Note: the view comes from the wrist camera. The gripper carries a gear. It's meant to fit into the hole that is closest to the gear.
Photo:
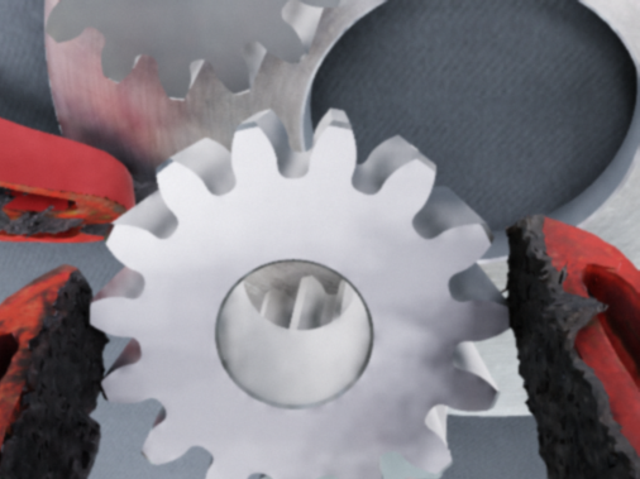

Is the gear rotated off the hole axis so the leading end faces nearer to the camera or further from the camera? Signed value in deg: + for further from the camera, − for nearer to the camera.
29
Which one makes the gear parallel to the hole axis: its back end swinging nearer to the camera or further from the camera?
Further
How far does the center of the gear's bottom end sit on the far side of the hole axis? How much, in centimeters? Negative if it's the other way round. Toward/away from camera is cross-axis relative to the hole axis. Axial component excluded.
0.0
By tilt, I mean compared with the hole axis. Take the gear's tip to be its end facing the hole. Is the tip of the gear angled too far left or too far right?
Too far left
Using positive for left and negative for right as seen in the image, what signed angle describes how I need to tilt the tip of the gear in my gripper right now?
-6°
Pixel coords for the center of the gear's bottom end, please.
[300, 274]
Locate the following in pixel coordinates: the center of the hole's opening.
[462, 139]
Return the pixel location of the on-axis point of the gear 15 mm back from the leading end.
[296, 307]
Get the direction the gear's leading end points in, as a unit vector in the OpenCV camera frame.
[0.11, -0.28, 0.95]
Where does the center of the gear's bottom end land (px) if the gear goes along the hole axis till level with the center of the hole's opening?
[336, 129]
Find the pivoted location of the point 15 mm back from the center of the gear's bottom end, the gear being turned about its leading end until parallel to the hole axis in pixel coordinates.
[279, 359]
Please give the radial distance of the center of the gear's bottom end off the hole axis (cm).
2.0 cm
